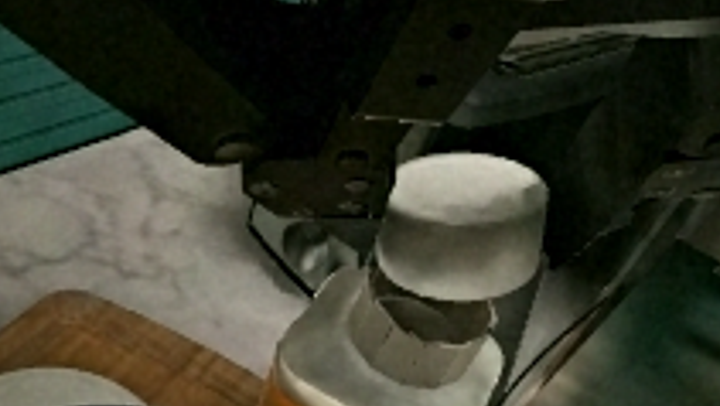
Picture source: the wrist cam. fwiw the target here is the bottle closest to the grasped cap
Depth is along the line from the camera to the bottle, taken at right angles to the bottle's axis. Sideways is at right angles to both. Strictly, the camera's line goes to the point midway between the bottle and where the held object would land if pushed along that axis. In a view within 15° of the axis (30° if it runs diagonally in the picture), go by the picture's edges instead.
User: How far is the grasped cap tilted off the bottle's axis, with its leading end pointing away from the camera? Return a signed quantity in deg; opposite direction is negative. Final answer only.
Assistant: -2
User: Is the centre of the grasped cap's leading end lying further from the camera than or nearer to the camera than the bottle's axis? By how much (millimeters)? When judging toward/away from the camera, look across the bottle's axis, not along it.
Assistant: 8 mm further
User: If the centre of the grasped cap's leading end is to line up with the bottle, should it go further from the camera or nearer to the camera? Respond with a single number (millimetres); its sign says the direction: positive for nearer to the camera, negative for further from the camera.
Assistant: 8
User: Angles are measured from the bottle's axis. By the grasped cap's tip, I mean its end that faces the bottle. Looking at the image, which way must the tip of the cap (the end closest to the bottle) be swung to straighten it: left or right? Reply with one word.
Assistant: left
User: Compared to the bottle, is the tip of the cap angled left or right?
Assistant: Right.
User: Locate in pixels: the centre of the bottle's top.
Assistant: [432, 296]
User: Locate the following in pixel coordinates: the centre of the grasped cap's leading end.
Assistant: [455, 258]
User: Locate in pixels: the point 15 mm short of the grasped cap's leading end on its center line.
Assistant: [461, 206]
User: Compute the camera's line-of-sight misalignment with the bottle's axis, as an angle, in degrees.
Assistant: 51
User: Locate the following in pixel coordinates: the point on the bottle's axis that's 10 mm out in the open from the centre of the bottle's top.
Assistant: [448, 269]
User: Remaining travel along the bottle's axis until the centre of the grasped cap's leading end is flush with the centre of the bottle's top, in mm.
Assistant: 9 mm
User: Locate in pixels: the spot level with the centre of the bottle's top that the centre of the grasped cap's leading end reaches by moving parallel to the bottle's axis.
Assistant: [443, 281]
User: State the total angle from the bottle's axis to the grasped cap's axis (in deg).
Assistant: 21
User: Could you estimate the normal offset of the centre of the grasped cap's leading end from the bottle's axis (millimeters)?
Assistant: 8
